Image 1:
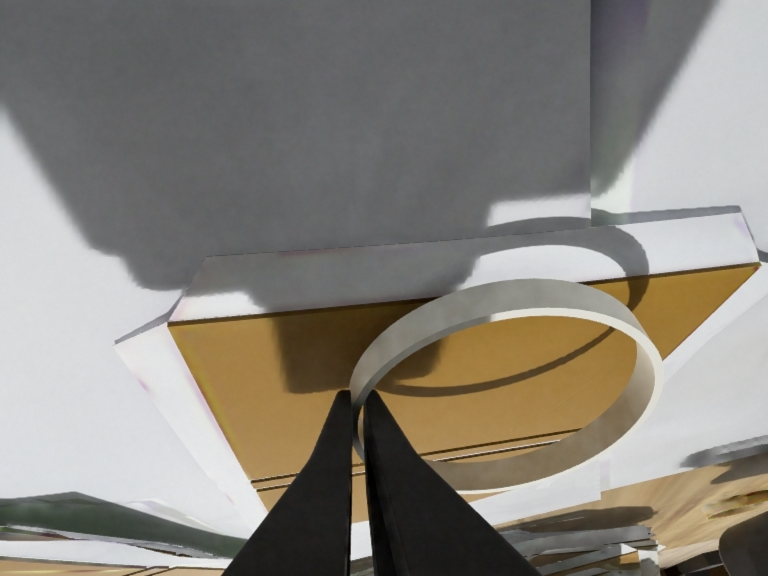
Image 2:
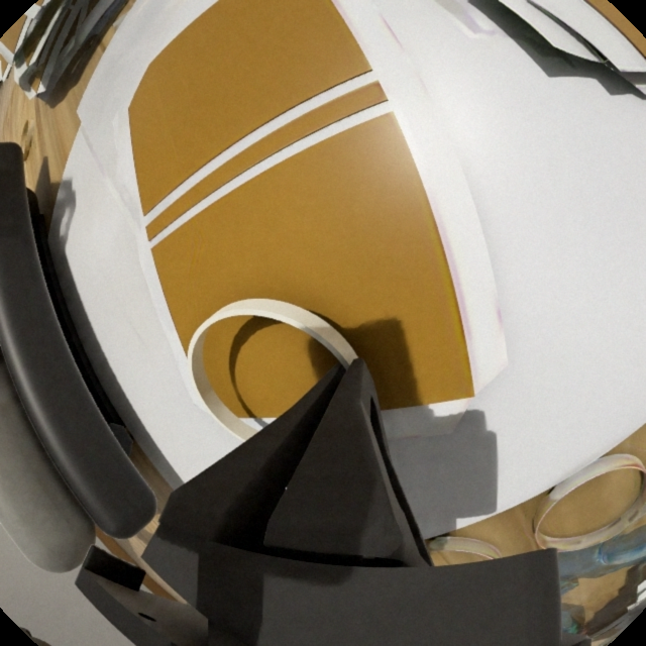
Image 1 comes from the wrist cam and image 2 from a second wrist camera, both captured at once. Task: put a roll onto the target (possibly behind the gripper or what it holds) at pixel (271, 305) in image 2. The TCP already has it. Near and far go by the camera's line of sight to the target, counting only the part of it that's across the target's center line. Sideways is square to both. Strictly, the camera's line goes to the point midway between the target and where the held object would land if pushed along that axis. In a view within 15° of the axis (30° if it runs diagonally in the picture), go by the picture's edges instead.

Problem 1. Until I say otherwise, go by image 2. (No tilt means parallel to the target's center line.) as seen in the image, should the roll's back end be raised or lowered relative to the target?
it should be raised.
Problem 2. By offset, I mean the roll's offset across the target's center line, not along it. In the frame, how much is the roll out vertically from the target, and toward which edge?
30.2 mm, toward the bottom edge
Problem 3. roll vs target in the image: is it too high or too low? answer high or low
low
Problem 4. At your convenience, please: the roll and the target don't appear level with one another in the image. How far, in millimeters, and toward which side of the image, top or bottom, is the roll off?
Toward the bottom, 30.2 mm
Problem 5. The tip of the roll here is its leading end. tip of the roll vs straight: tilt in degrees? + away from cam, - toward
+2°
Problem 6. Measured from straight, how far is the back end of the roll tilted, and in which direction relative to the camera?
2°, toward the camera
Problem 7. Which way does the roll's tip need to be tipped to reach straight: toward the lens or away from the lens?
Toward the lens, by 2°.
